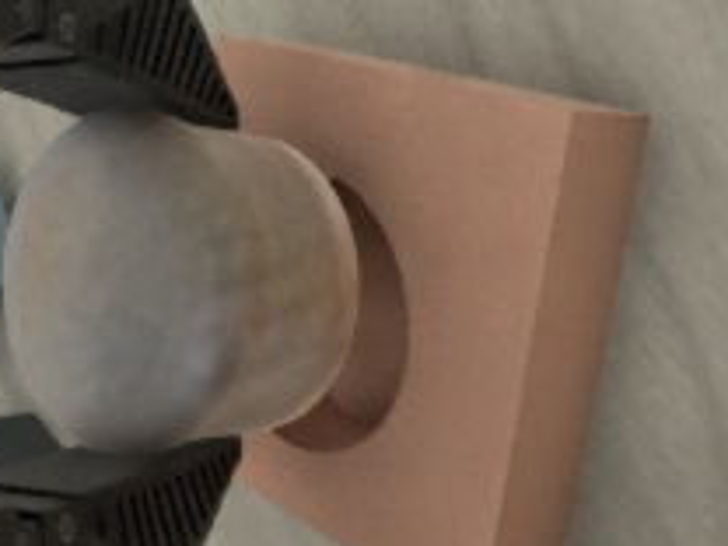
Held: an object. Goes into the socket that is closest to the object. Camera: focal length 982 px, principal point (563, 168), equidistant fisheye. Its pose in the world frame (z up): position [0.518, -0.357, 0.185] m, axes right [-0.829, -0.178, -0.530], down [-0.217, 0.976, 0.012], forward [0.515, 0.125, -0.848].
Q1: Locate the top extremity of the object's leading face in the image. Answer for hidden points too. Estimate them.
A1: (232, 139)
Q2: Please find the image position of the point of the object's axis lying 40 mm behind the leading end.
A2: (103, 281)
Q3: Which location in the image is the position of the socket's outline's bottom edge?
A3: (324, 453)
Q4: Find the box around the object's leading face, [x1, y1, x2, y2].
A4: [146, 137, 361, 429]
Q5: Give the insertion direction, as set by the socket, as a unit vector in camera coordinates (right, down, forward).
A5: [0.53, -0.01, 0.85]
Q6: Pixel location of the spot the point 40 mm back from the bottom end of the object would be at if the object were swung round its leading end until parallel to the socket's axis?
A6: (86, 302)
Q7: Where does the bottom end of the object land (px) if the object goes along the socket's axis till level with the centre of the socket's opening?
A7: (297, 276)
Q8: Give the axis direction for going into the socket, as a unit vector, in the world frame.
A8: [0.00, 0.00, -1.00]
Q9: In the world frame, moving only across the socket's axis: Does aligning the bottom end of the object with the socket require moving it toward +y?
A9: Yes
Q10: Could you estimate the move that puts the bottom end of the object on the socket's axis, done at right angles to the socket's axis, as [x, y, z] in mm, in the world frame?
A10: [-2.2, 7.7, 0.0]
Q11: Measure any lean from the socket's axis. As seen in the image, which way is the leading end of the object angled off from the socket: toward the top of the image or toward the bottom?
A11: bottom
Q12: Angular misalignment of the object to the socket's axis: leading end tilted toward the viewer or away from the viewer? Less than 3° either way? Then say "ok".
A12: Away
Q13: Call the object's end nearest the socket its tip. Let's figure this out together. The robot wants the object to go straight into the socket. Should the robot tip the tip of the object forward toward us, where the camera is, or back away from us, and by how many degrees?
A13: Forward toward us, 9 degrees.
